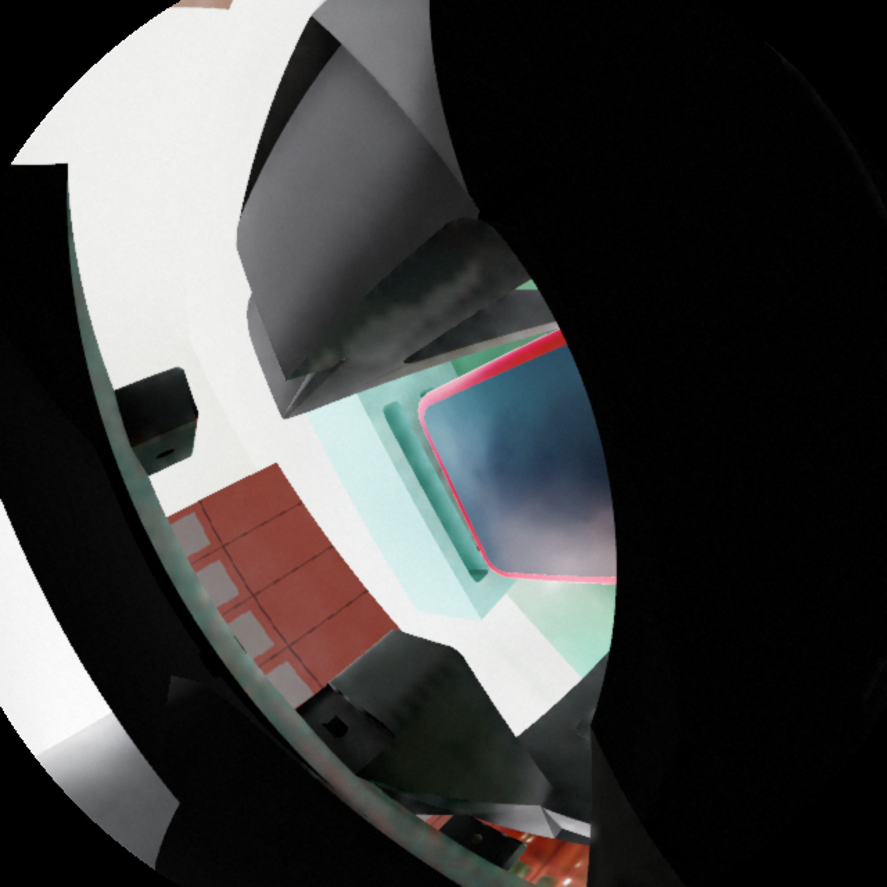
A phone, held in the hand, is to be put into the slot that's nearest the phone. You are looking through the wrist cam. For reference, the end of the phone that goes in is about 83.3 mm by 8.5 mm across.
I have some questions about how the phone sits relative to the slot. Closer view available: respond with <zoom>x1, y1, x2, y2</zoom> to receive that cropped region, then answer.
<zoom>320, 360, 650, 690</zoom>
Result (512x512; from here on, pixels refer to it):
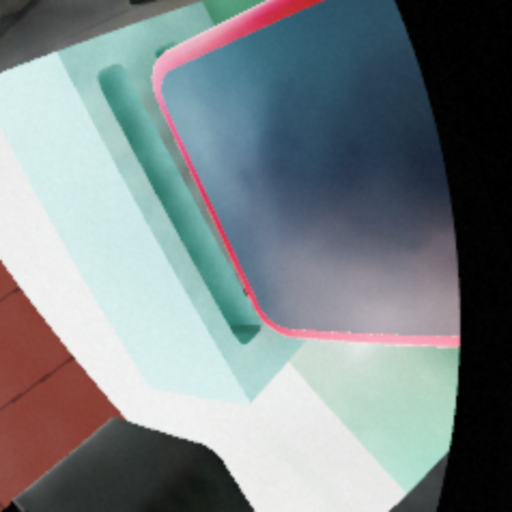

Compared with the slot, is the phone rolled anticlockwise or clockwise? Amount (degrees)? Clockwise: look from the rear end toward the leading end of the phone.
0 degrees

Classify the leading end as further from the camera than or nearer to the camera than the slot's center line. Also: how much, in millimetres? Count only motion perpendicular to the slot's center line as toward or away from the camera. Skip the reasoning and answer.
further, 7.2 mm

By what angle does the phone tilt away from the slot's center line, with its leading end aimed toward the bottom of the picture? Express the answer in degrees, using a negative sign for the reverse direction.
-5

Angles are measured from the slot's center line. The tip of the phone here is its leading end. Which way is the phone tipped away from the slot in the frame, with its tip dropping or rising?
rising
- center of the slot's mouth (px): (182, 209)
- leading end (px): (214, 204)
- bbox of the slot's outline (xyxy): [101, 66, 258, 343]
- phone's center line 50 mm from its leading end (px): (374, 180)
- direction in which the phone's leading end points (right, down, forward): [-0.62, 0.19, 0.76]
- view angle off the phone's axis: 41 degrees
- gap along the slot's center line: 5.0 mm
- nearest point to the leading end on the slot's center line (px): (193, 206)
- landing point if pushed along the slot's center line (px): (203, 208)
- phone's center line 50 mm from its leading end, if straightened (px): (370, 160)
